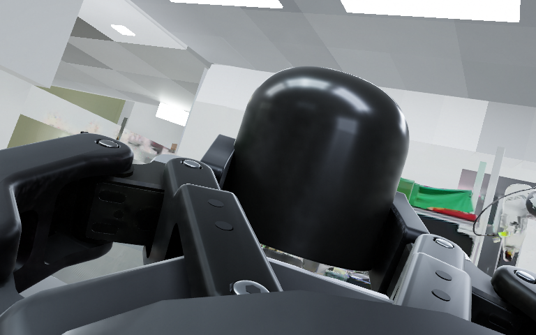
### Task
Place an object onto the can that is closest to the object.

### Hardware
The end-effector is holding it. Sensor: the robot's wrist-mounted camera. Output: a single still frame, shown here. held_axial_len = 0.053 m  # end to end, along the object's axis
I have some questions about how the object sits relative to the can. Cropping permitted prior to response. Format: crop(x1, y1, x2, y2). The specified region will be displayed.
crop(150, 10, 430, 290)
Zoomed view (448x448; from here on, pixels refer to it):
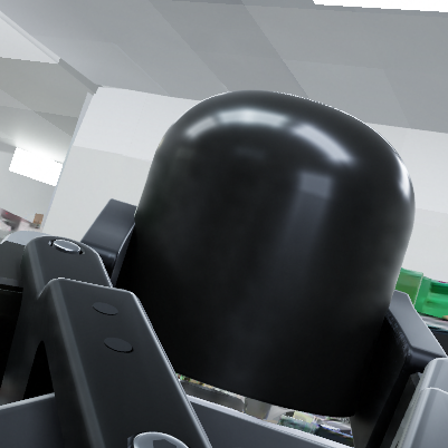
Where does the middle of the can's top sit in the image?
(204, 387)
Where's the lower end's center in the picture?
(225, 367)
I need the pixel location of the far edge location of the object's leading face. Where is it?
(229, 352)
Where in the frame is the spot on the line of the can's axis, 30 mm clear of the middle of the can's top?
(248, 245)
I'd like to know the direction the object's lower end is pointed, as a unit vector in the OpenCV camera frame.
[-0.30, 0.95, 0.01]
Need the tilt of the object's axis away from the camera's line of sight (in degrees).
82
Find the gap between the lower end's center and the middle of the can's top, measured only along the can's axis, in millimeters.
5
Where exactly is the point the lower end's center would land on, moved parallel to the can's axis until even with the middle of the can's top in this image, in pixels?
(217, 392)
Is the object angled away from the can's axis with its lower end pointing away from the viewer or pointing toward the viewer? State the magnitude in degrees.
8 degrees away
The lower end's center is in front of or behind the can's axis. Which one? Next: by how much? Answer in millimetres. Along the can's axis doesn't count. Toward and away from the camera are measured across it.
Hard to tell from this view: probably between 21 mm in front and 5 mm behind. A closer look or another angle would help.
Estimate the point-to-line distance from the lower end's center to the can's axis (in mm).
4
